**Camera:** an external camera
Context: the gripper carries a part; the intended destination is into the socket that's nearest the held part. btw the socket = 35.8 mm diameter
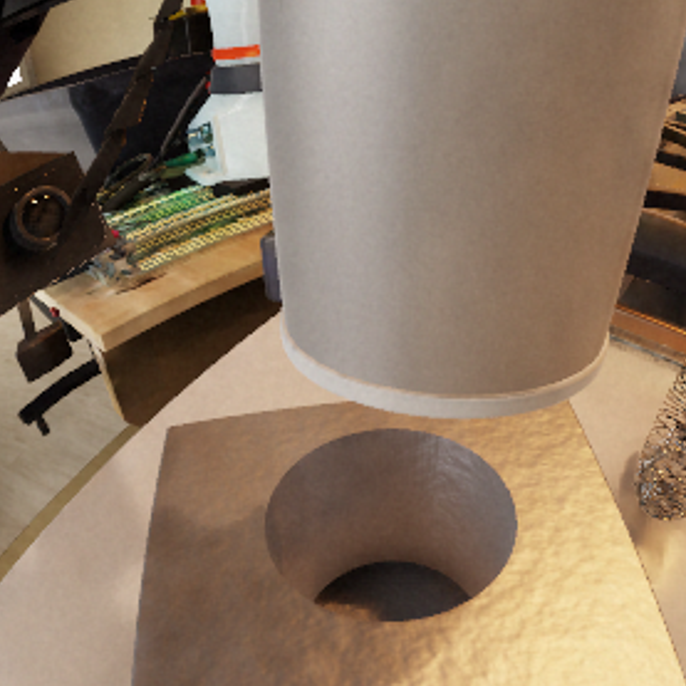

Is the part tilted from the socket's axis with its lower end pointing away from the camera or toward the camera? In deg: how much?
0.7° toward
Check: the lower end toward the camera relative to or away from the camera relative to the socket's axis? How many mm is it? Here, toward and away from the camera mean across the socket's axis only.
0.5 mm toward
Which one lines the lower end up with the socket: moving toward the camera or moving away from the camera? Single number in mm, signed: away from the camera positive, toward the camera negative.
0.5
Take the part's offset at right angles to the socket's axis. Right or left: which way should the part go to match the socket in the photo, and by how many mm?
Left, 5.5 mm
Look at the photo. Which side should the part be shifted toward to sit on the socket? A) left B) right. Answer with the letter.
A
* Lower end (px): (444, 322)
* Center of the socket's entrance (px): (390, 511)
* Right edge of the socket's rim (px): (518, 516)
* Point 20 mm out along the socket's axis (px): (390, 398)
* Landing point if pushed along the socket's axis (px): (430, 515)
